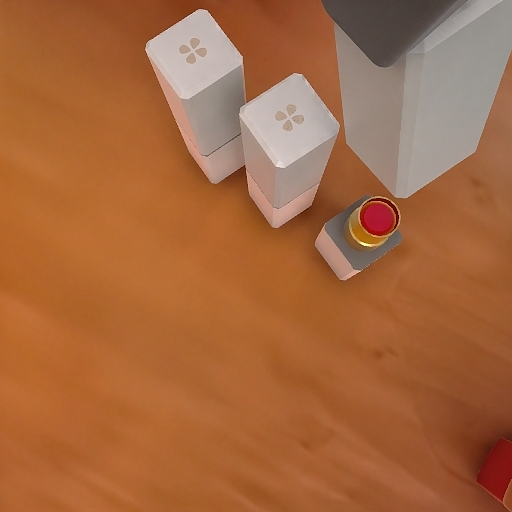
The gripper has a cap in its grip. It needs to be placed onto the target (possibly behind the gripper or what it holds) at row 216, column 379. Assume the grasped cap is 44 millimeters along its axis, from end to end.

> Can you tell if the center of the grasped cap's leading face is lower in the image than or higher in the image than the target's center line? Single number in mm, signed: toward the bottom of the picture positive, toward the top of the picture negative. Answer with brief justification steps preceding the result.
Bottom at (408,142), target at (379,216)
Gap along the axis ≈ 40.3 mm
Pushed straight on, it lands at (369,193)
Its miss has a component of 23.2 px toward the top of the picture
Scale that way ≈ 3.13 px/mm
Offset = 23.2 / 3.13 = 7.4 mm
=> -7.4
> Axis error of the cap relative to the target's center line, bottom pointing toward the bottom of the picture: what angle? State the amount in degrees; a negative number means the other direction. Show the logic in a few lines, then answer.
Bottom at (408,142)
20 mm back along its center line: (415,82)
If it were straight, that would be at (442,99)
The difference has a component of 19.9 px toward the top of the picture
At about 5.06 px/mm, that's 19.9 / 5.06 = 3.9 mm
Its upper end leans asin(3.9 / 20) = 11° that way, so its bottom points toward the bottom of the picture
=> 11
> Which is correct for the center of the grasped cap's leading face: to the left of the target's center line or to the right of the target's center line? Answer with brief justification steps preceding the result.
Bottom at (408,142), target at (379,216)
Gap along the axis ≈ 40.3 mm
Pushed straight on, it lands at (369,193)
Its miss has a component of 8.9 px to the left
Scale that way ≈ 3.24 px/mm
Offset = 8.9 / 3.24 = 2.7 mm
=> Left
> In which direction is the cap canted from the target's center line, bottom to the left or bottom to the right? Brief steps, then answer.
Bottom at (408,142)
20 mm back along its center line: (415,82)
If it were straight, that would be at (442,99)
The difference has a component of 23.8 px to the left
At about 5.45 px/mm, that's 23.8 / 5.45 = 4.4 mm
Its upper end leans asin(4.4 / 20) = 13° that way, so its bottom points to the right
=> Right
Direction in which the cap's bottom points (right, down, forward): [0.24, 0.34, 0.91]
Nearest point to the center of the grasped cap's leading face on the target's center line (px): (423,174)
